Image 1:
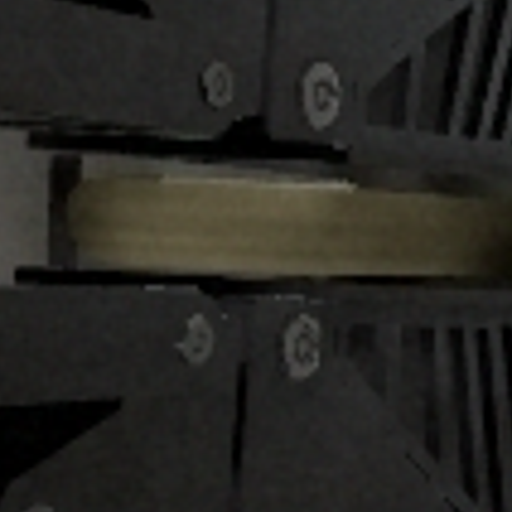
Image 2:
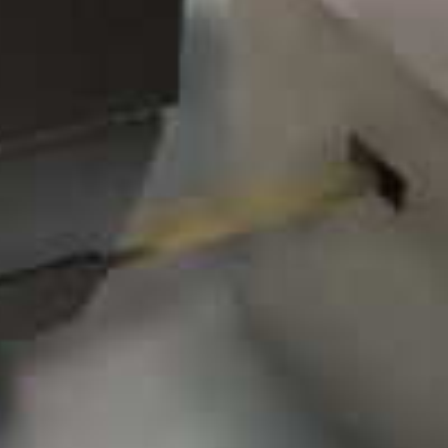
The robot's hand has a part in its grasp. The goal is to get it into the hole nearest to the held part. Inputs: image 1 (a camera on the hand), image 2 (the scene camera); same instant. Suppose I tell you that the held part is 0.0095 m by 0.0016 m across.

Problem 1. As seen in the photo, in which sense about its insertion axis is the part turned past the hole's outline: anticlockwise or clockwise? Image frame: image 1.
anticlockwise
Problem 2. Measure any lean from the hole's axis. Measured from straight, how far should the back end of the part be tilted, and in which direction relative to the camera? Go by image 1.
2°, away from the camera
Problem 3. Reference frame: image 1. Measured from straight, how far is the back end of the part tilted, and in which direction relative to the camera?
2°, toward the camera
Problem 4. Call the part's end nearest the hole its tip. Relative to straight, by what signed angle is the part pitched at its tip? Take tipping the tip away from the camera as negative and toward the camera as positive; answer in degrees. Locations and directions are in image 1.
-2°
